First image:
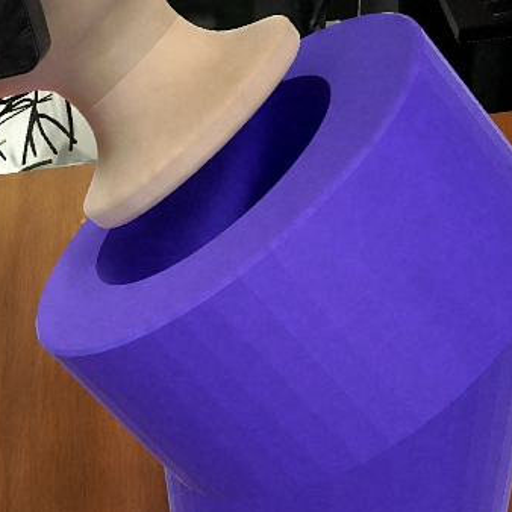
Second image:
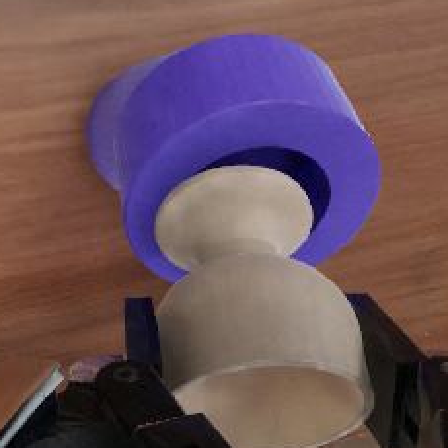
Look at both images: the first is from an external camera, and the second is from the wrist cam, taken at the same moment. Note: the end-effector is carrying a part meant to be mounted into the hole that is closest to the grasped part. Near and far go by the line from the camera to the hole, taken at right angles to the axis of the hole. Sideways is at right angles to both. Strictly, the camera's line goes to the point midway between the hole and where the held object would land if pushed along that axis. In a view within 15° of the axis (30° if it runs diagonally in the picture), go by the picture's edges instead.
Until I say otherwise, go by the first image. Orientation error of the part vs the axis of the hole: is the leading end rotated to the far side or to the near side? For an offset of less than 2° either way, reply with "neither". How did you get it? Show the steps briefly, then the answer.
Leading end at [197, 135]
20 mm back along its center line: [106, 42]
If it were straight, that would be at [112, 38]
The difference has a component of 2.1 px to the far side
At about 1.07 px/mm, that's 2.1 / 1.07 = 2.0 mm
Its back end leans asin(2.0 / 20) = 6° that way, so its leading end points to the near side
Answer: near side
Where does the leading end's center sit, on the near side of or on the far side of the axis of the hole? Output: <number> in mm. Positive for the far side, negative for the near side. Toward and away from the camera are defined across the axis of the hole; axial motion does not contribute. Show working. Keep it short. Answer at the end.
The first image: leading end at [197, 135], hole at [205, 179]
The second image: leading end at [230, 218], hole at [250, 210]
Let g be the gap along the axis, d the offset away from the first image's camera, and s the offset to the right in the first image
s ≈ 3.4 mm
In the first image it looks 5.9 mm out along the axis: 0.95 g + 0.31 d = 5.9
In the second image it looks -5.7 mm across the axis (right is positive): -1.0 d + 0.06 s = -5.7
Solving: g = 4.3 mm, d = 5.9 mm
Answer: 5.9
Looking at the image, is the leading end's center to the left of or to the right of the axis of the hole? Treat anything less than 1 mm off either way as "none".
right
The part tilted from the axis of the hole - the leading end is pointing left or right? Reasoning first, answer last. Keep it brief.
Leading end at [197, 135]
20 mm back along its center line: [106, 42]
If it were straight, that would be at [112, 38]
The difference has a component of 6.7 px left
At about 6.92 px/mm, that's 6.7 / 6.92 = 1.0 mm
Its back end leans asin(1.0 / 20) = 3° that way, so its leading end points right
Answer: right
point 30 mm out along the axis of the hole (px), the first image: [73, 30]
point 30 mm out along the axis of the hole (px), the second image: [278, 292]
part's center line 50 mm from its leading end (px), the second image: [257, 384]
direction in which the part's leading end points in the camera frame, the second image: [0.01, -0.77, 0.63]
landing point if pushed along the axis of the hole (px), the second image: [227, 207]
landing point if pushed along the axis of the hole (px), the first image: [215, 155]
